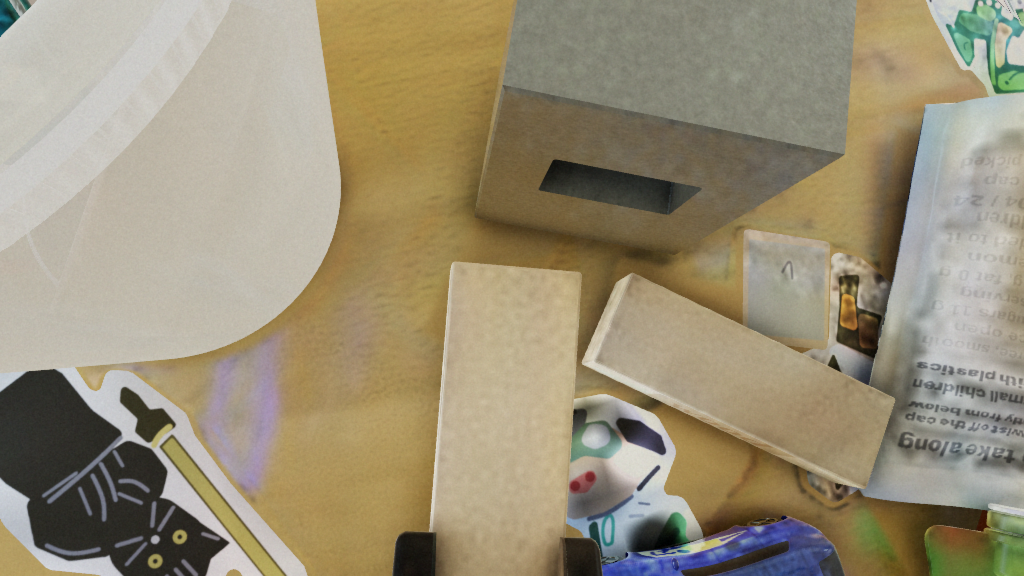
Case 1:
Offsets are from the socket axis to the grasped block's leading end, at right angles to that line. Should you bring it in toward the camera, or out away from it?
Out away from it
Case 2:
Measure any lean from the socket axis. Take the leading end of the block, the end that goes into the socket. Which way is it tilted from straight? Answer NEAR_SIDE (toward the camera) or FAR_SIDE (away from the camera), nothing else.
NEAR_SIDE
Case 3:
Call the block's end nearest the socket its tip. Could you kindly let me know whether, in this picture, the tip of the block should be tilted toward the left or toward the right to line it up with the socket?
The tip should be tilted toward the right.
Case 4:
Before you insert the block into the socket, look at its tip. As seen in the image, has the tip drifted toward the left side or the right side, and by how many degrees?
The left side, 5 degrees
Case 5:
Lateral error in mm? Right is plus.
-18.1 mm
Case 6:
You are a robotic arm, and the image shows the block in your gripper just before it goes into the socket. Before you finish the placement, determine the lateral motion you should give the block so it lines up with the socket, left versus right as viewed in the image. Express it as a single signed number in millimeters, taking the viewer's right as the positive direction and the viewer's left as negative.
+18.1 mm
